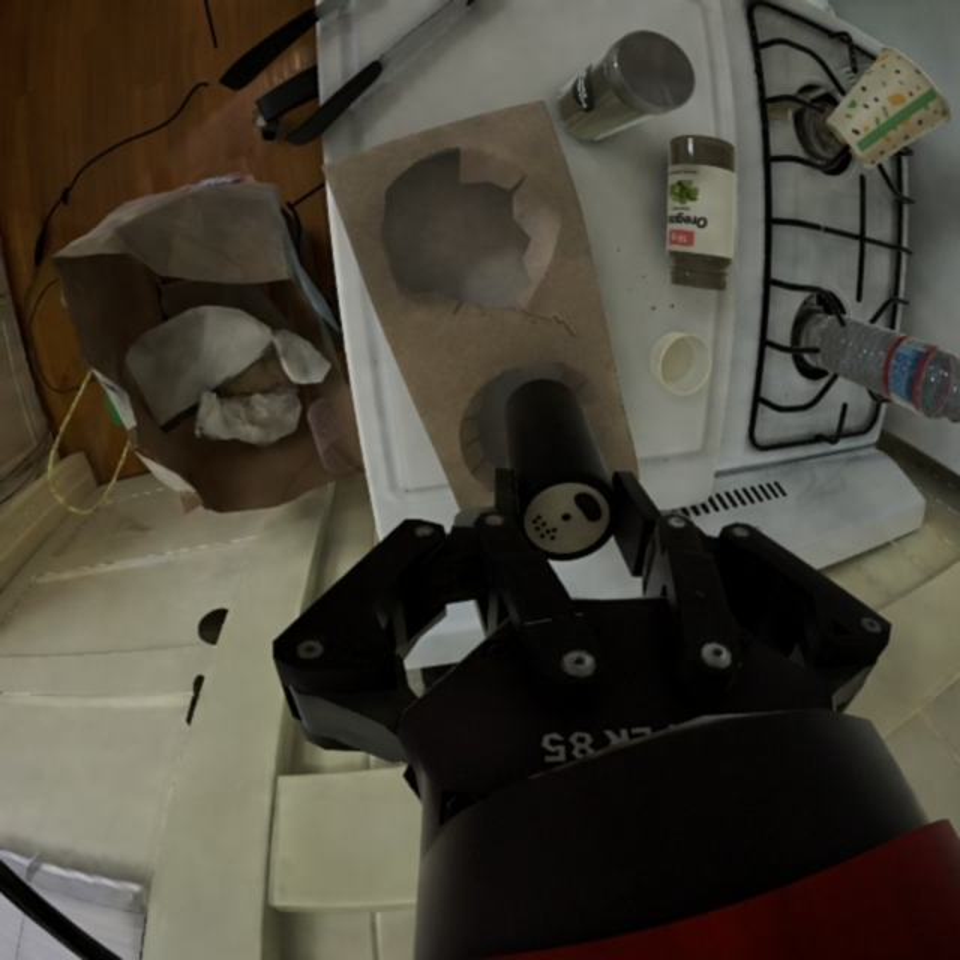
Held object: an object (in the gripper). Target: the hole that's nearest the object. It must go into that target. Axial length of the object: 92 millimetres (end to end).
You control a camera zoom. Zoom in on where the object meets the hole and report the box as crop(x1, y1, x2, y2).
crop(370, 240, 700, 570)
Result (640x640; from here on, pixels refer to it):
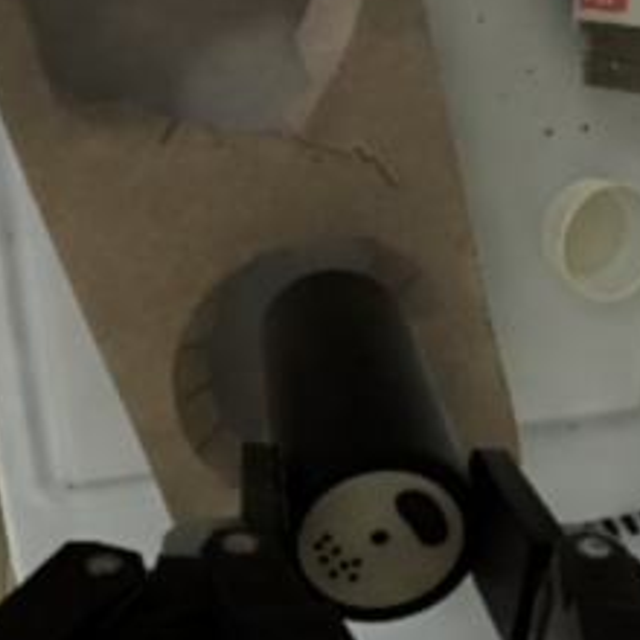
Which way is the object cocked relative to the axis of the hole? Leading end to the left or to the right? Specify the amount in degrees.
10 deg right
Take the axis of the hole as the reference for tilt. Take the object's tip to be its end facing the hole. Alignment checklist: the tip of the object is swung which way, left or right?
right
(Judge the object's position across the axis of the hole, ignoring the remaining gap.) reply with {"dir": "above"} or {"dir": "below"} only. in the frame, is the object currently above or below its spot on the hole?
{"dir": "above"}
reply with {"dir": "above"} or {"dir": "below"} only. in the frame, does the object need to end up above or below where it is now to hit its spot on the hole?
{"dir": "below"}
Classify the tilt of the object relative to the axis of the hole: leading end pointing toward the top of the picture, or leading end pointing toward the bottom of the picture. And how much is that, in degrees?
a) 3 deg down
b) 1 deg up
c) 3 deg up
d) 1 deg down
c
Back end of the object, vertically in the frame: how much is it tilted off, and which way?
3°, down
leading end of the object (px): (333, 340)
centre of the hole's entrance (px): (324, 377)
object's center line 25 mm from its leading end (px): (343, 381)
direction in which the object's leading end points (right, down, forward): [0.02, -0.51, 0.86]
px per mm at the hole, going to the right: 3.5
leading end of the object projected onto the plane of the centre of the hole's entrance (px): (327, 333)
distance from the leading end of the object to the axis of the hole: 12.7 mm
